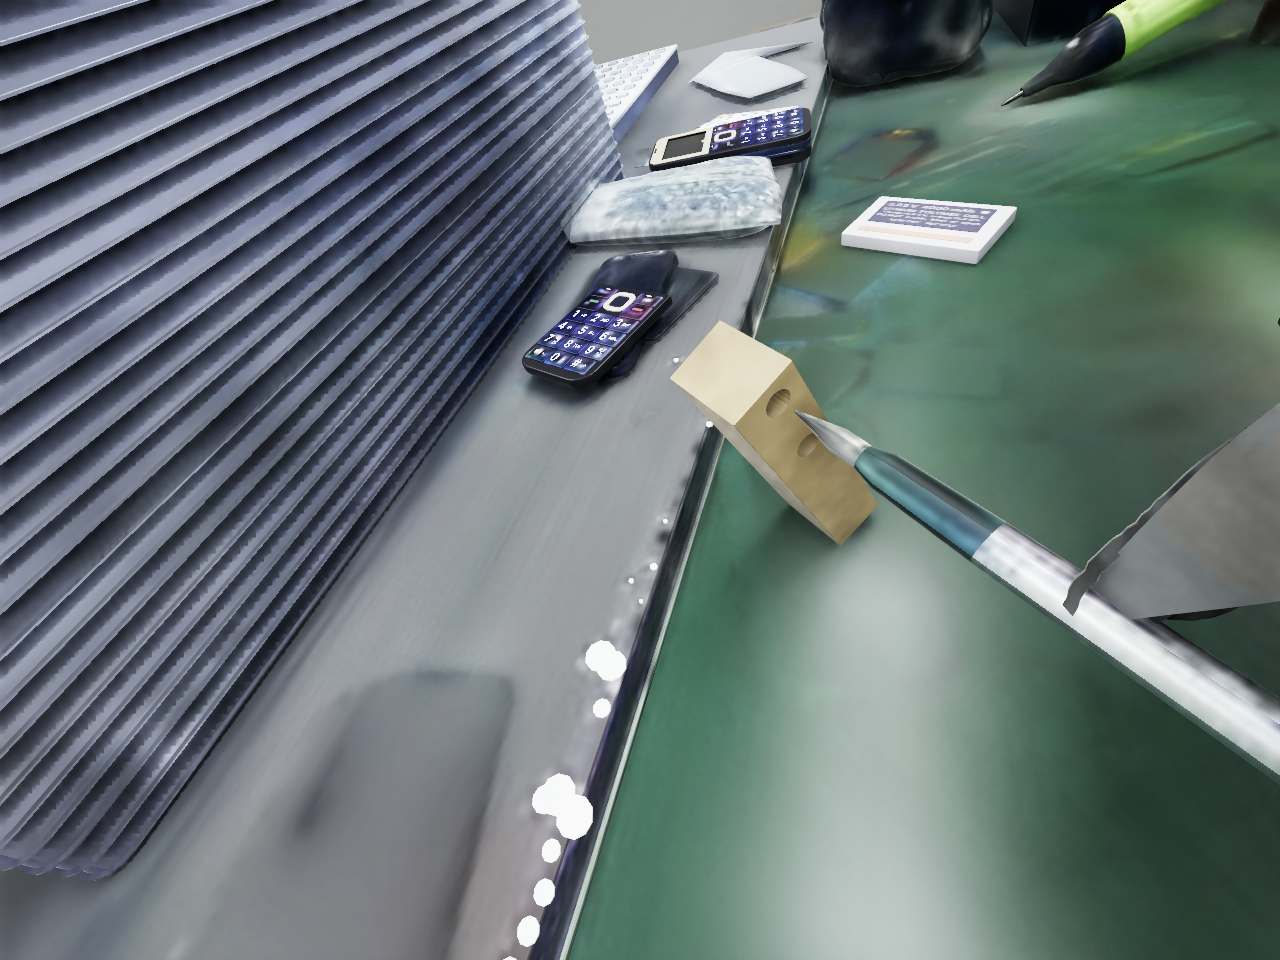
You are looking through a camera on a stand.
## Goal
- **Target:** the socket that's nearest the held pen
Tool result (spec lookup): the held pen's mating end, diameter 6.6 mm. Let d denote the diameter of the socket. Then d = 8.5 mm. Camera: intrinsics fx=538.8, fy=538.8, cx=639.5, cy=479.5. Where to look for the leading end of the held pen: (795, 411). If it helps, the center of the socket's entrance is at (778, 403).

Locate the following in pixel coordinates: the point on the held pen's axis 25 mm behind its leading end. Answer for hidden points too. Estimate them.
(872, 463)

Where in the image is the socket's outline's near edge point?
(770, 398)

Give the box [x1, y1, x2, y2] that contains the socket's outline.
[766, 389, 790, 417]

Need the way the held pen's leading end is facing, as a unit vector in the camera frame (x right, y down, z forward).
[-0.56, -0.58, 0.60]

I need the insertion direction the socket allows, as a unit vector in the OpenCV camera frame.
[-0.52, -0.54, 0.66]

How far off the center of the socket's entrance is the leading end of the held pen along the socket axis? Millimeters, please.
3.9 mm

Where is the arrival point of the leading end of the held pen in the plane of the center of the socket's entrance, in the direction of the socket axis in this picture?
(785, 404)

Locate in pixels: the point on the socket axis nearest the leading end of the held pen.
(788, 410)

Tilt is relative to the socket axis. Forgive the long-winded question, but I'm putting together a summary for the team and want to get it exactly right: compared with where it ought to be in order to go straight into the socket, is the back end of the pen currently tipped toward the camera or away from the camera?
Away

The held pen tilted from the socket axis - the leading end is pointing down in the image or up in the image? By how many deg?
2 degrees up

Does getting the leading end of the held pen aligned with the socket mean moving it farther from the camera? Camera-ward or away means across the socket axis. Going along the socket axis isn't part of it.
no
